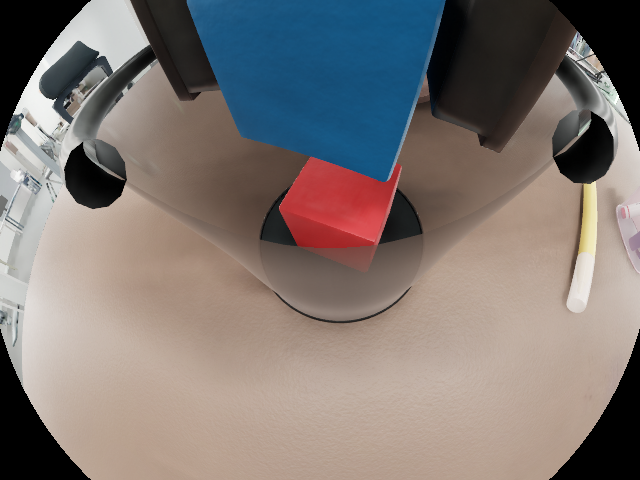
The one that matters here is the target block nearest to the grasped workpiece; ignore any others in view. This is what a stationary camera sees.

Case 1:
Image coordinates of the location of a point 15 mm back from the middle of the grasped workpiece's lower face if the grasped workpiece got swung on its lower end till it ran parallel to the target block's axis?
[333, 54]
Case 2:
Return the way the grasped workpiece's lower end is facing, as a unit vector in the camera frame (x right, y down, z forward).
[0.04, 0.34, 0.94]
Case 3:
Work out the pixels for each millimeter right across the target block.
2.9
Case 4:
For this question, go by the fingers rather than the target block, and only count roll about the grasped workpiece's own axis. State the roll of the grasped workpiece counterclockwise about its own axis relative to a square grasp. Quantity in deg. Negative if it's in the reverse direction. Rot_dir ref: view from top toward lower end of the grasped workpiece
-10
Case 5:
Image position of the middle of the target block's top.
[343, 183]
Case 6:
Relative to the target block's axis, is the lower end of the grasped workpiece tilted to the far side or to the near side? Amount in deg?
far side, 4°
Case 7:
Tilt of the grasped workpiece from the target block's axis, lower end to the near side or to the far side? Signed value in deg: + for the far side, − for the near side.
4
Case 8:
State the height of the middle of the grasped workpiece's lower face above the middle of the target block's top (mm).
30.6 mm
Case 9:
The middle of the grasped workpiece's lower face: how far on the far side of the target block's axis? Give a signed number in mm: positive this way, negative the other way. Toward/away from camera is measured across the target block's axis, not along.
-0.6
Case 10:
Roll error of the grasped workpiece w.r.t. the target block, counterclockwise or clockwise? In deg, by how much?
clockwise, 1°
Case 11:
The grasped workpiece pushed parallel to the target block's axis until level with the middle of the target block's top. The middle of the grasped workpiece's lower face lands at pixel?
[342, 184]
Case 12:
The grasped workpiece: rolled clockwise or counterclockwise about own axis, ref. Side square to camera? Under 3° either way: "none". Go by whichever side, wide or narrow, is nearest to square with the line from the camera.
clockwise
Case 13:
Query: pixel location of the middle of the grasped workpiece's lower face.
[337, 110]
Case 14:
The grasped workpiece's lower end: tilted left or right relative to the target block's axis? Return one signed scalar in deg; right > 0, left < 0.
-4
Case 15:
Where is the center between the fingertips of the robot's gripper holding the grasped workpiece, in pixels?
[334, 84]
